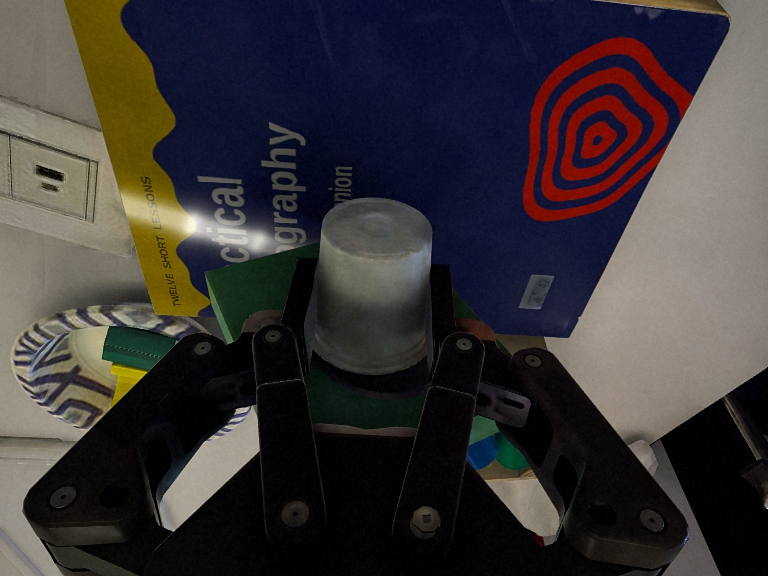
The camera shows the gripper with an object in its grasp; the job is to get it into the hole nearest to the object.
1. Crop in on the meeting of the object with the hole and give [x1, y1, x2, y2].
[250, 200, 510, 460]
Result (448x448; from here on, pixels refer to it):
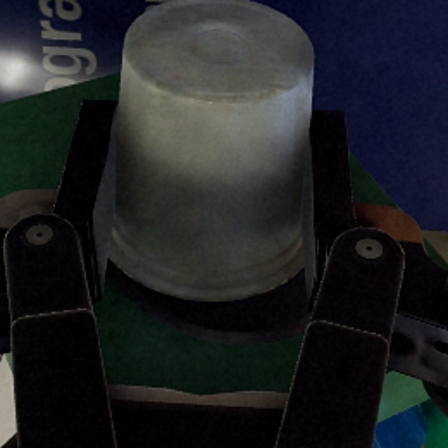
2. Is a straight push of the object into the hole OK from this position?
No. Swing the object's tail end 3° nearer to the camera, pivoting on its leading end. Shift the object 6 mm to the right and 4 mm nearer to the camera. Then slide it straight in.
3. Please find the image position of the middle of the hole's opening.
[234, 235]
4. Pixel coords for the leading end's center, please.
[207, 214]
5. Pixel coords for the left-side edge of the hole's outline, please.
[117, 225]
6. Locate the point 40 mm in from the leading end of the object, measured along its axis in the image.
[218, 66]
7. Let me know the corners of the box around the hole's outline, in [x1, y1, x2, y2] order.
[118, 155, 350, 331]
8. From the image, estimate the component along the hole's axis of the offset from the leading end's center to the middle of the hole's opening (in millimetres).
2 mm
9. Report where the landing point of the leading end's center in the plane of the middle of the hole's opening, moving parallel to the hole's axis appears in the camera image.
[206, 219]
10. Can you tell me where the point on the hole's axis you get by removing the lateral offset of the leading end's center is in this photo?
[235, 230]
